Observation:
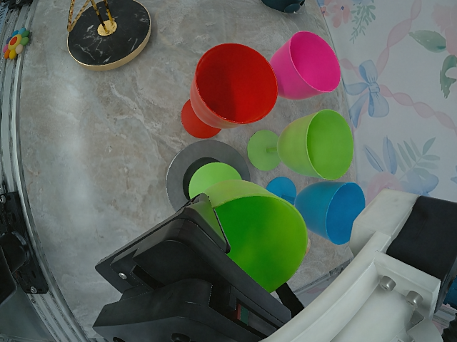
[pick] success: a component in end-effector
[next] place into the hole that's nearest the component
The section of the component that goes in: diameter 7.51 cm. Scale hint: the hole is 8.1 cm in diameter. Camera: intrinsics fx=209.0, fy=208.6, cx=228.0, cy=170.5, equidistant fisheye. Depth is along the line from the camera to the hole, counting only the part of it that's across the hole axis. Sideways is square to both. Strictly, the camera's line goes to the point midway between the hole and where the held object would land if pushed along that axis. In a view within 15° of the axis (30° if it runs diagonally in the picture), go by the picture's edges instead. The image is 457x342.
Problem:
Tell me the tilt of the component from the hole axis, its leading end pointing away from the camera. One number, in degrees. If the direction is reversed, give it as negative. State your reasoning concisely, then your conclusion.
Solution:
Leading end at [216, 189]
50 mm back along its center line: [221, 200]
If it were straight, that would be at [227, 195]
The difference has a component of 2.8 px closer to the camera
At about 0.83 px/mm, that's 2.8 / 0.83 = 3.4 mm
Its rear end leans asin(3.4 / 50) = 4° that way, so its leading end points farther from the camera
Answer: 4
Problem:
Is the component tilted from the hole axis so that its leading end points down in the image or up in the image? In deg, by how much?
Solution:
10° up
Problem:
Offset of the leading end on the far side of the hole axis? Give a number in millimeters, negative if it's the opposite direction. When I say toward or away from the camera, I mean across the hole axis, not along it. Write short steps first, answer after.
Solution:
Leading end at [216, 189], hole at [210, 184]
Gap along the axis ≈ 22.4 mm
Pushed straight in, it lands at [212, 187]
Its miss has a component of 3.6 px farther from the camera
Scale that way ≈ 0.66 px/mm
Offset = 3.6 / 0.66 = 5.5 mm
Answer: 5.5
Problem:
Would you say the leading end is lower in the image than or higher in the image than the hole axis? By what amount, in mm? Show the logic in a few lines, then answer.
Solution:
Leading end at [216, 189], hole at [210, 184]
Gap along the axis ≈ 22.4 mm
Pushed straight in, it lands at [212, 187]
Its miss has a component of 2.1 px down in the image
Scale that way ≈ 0.68 px/mm
Offset = 2.1 / 0.68 = 3.1 mm
Answer: 3.1 mm lower
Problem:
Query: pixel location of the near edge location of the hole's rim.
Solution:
[185, 172]
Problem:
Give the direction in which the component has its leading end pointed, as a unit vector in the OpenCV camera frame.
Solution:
[-0.18, -0.17, 0.97]
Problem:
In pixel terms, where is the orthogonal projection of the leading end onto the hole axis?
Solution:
[213, 185]
